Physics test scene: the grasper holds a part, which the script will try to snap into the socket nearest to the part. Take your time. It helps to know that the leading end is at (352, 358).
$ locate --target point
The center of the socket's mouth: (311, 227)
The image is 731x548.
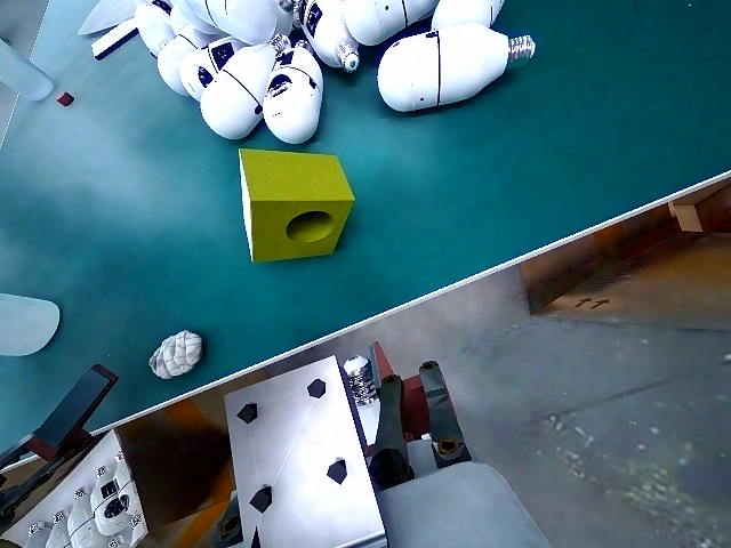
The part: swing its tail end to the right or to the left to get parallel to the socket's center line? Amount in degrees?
left, 2°
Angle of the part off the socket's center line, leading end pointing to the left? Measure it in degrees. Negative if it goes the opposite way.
2
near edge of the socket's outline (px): (306, 212)
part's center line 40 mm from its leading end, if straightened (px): (372, 421)
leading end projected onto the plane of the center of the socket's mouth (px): (310, 226)
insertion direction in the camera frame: [-0.33, -0.86, 0.39]
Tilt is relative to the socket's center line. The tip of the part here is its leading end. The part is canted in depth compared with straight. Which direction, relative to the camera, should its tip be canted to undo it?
Away from the camera
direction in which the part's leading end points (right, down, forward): [-0.33, -0.94, 0.01]
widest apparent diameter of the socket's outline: 50 px
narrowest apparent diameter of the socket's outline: 30 px
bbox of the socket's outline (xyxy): [286, 210, 334, 242]
